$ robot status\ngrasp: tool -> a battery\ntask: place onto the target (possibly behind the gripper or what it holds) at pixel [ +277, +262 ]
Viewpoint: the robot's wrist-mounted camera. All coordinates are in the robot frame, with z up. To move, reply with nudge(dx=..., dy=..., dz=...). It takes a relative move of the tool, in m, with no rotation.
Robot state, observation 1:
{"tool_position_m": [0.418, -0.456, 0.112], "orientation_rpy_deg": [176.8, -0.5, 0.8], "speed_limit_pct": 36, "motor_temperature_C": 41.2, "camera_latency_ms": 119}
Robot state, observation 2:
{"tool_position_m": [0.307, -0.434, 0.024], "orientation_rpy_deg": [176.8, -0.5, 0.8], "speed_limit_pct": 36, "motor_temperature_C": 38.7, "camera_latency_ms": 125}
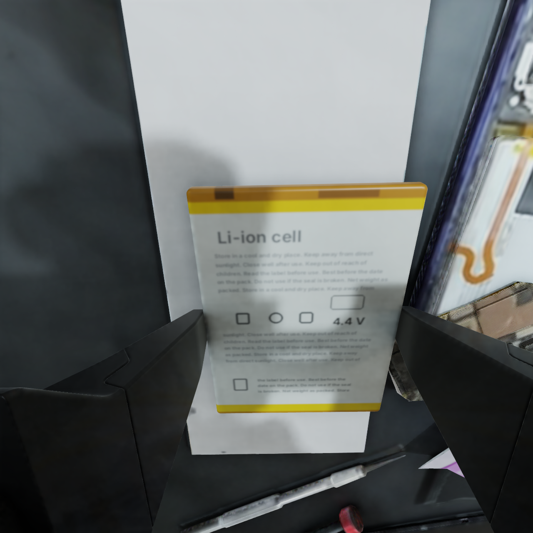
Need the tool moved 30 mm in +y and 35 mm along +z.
nudge(dx=0.000, dy=0.030, dz=0.035)
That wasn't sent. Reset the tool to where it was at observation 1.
nudge(dx=0.111, dy=-0.022, dz=0.088)
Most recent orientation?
[176.8, -0.5, 0.8]
